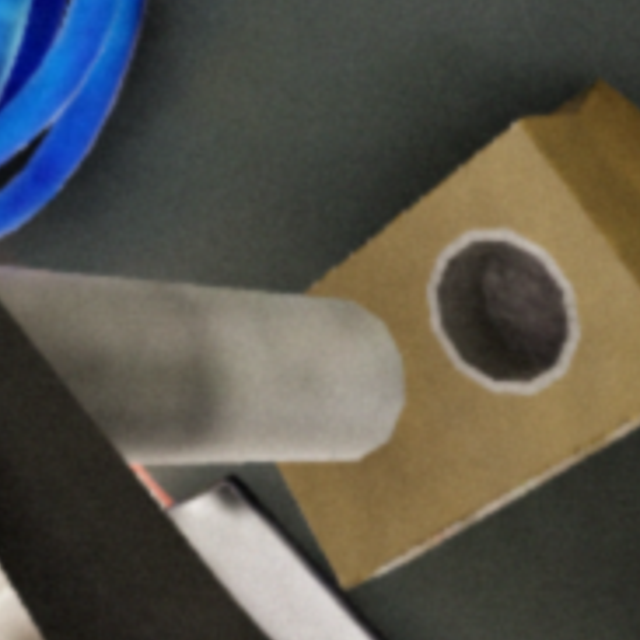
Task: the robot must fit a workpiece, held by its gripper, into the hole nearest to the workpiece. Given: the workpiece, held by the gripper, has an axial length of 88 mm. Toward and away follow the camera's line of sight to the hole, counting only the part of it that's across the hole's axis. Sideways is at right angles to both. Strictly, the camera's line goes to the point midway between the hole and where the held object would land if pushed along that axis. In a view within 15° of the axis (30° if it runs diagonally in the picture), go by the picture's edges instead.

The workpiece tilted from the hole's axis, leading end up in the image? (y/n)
no
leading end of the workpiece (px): (350, 378)
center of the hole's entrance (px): (500, 310)
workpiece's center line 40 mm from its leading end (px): (59, 366)
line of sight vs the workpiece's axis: 36°
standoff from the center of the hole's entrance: 29.2 mm
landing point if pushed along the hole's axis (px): (502, 336)
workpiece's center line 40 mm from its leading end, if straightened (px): (60, 457)
